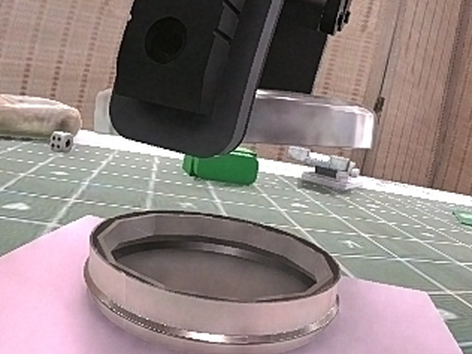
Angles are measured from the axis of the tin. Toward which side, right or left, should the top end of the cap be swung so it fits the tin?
right
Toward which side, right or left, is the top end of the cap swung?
left
